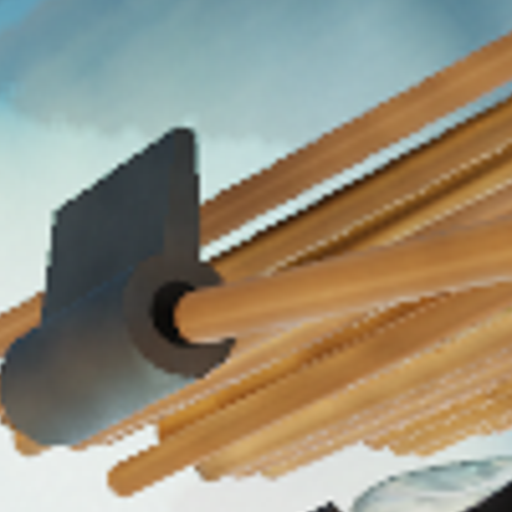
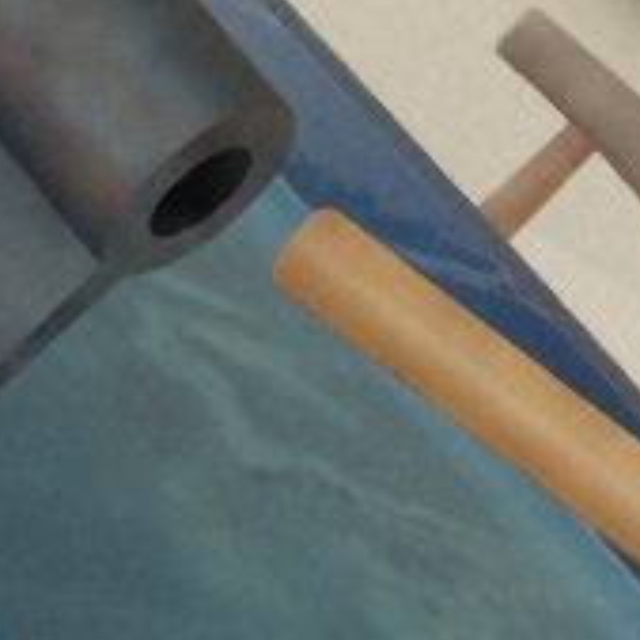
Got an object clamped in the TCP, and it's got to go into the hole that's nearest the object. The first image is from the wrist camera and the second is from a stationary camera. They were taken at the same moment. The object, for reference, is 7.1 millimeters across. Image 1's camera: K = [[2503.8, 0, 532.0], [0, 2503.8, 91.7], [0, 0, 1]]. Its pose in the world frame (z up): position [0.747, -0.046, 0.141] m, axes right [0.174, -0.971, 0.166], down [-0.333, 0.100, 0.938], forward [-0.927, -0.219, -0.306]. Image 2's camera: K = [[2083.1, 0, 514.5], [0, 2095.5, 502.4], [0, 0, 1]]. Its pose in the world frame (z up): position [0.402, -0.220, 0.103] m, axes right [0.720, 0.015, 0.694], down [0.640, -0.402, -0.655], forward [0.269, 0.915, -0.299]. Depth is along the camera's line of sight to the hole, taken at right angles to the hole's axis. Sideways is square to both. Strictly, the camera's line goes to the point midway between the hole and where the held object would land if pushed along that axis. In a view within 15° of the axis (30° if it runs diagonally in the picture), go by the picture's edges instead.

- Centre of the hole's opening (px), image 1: x=181, y=313
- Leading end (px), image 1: x=198, y=317
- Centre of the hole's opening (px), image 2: x=201, y=192
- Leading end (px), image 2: x=300, y=244
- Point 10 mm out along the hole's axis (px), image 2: x=285, y=293
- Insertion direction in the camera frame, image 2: [-0.64, -0.75, 0.16]
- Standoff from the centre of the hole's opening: 8 mm
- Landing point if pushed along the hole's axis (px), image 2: x=236, y=169
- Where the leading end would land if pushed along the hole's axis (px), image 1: x=171, y=332
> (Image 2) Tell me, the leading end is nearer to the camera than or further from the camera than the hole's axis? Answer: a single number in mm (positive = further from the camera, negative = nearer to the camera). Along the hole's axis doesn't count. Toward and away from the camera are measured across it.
1
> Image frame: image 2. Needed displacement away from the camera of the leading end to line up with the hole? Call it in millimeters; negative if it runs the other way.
-1
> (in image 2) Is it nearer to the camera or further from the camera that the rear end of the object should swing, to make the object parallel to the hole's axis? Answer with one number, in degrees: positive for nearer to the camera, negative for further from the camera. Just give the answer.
2.8
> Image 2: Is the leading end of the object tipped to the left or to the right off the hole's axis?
Left
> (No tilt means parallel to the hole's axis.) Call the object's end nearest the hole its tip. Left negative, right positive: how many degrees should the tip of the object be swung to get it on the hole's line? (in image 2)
12.3°
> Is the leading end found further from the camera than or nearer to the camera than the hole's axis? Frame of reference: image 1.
Nearer
